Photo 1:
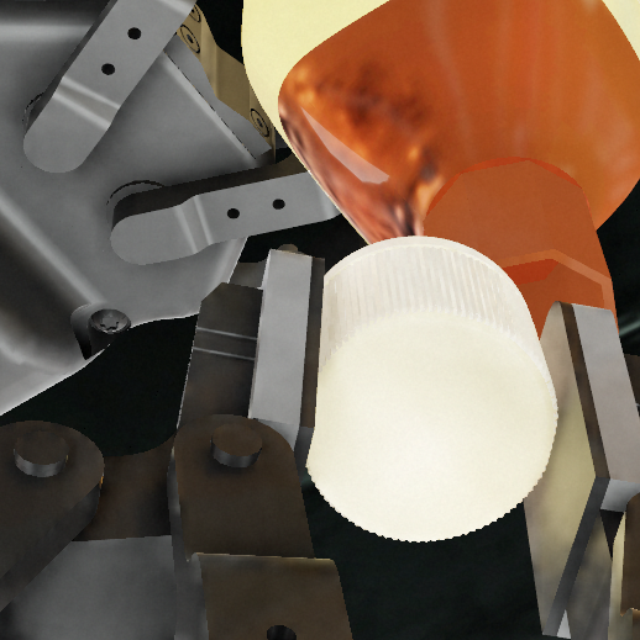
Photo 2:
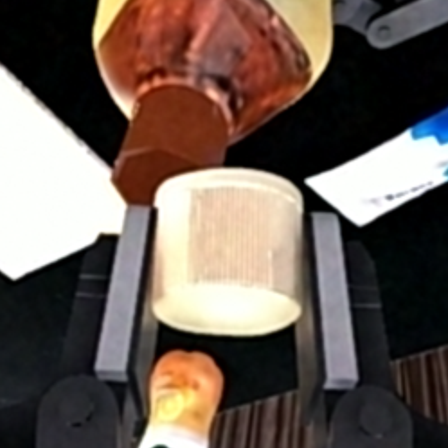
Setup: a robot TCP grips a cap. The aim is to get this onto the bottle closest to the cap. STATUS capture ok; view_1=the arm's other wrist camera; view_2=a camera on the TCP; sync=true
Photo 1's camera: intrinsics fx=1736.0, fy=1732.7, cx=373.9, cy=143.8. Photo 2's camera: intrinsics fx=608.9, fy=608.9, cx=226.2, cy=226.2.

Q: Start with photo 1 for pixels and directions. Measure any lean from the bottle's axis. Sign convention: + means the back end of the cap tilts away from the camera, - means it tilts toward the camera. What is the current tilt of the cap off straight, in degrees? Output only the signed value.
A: -17
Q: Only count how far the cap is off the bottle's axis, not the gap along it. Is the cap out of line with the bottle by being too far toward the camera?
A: Yes
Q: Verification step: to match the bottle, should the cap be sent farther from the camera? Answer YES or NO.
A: YES
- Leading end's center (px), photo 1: (416, 347)
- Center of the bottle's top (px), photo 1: (530, 324)
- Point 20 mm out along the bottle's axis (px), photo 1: (556, 426)
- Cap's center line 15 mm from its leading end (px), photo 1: (424, 395)
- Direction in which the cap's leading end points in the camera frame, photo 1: [-0.04, -0.27, 0.96]
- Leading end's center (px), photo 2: (229, 201)
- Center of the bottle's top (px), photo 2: (162, 186)
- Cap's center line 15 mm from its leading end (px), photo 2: (227, 266)
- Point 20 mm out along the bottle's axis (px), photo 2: (143, 254)
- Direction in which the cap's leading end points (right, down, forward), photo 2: [0.03, -0.89, 0.45]
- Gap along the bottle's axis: 4.7 mm
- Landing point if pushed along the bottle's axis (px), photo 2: (232, 186)
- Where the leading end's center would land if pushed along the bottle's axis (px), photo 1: (412, 324)
